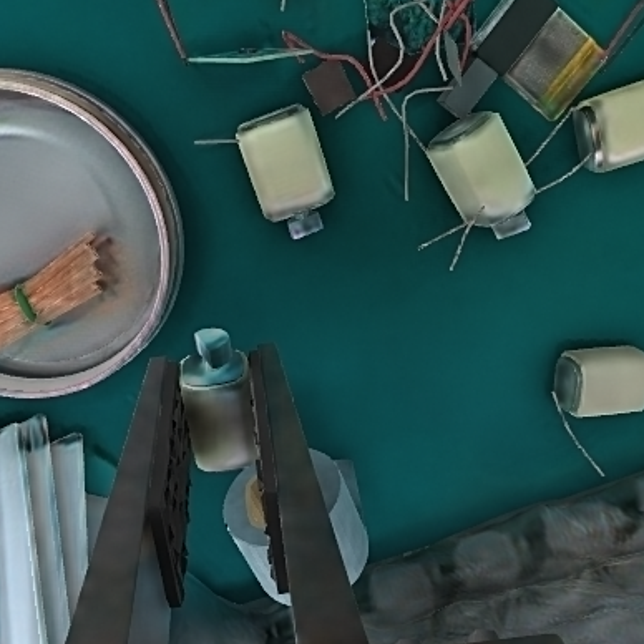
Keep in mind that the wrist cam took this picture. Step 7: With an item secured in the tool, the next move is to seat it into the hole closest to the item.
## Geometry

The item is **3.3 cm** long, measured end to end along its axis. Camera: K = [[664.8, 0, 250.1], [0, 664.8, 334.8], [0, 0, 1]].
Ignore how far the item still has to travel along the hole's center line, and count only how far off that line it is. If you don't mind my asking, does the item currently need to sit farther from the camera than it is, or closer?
farther
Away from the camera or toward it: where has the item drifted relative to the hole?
Toward it
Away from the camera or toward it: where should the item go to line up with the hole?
Away from it
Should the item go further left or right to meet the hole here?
right
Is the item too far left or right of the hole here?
left
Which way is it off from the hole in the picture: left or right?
Left
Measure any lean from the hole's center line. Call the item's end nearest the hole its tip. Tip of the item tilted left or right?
Left
